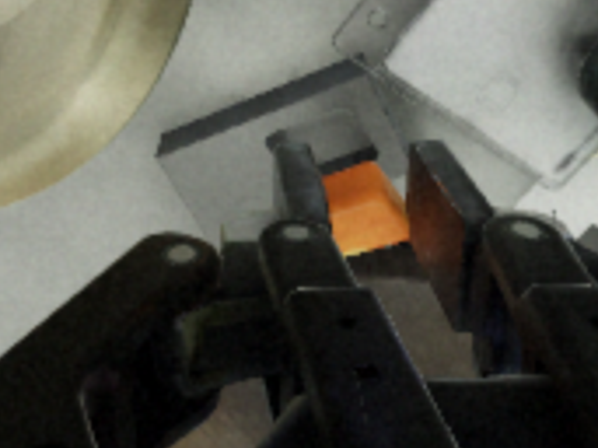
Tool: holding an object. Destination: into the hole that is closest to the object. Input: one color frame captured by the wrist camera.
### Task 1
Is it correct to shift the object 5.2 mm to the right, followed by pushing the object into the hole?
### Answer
Not yet. That move goes the wrong way. Swing the object's back end 7 degrees nearer to the camera, pivoting on its leading end. Move the object 5.2 mm to the left. Then push it straight in.

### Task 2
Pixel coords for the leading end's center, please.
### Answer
(347, 193)

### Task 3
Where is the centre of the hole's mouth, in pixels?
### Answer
(321, 148)

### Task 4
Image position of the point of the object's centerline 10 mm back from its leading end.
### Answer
(351, 225)

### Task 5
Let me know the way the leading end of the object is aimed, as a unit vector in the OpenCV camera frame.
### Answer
[0.08, -0.55, 0.83]

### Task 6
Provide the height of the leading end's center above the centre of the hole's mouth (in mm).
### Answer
19.9

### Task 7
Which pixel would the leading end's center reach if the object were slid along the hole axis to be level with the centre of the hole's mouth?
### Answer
(342, 145)

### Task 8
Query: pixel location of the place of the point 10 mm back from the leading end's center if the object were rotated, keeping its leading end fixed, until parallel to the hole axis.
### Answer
(350, 221)
